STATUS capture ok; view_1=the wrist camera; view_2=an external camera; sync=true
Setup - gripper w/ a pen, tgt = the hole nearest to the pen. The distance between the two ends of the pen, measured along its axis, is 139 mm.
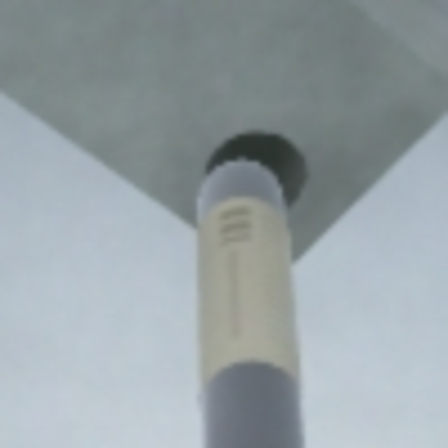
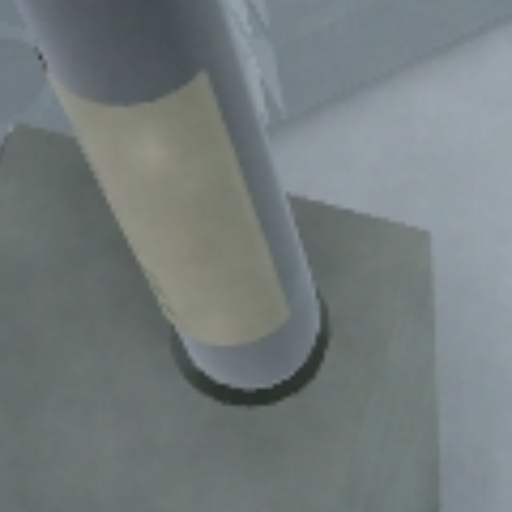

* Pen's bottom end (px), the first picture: (240, 190)
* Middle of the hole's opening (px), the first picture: (256, 177)
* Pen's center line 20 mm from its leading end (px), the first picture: (245, 280)
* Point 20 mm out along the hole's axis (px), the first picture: (263, 275)
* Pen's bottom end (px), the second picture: (256, 335)
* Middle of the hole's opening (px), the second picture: (251, 329)
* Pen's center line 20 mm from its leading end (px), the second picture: (207, 214)
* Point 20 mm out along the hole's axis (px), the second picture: (222, 201)
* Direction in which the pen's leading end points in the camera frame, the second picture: [0.13, 0.44, 0.89]
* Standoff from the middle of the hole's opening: 3 mm
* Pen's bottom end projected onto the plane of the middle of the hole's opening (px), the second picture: (260, 352)
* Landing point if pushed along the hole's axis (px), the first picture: (239, 176)
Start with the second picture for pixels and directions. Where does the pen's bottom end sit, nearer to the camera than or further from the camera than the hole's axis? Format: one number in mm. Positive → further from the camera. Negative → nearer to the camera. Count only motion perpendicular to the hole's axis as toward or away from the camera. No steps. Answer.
-2
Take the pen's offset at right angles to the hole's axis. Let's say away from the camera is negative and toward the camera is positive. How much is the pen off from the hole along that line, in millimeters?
+2 mm
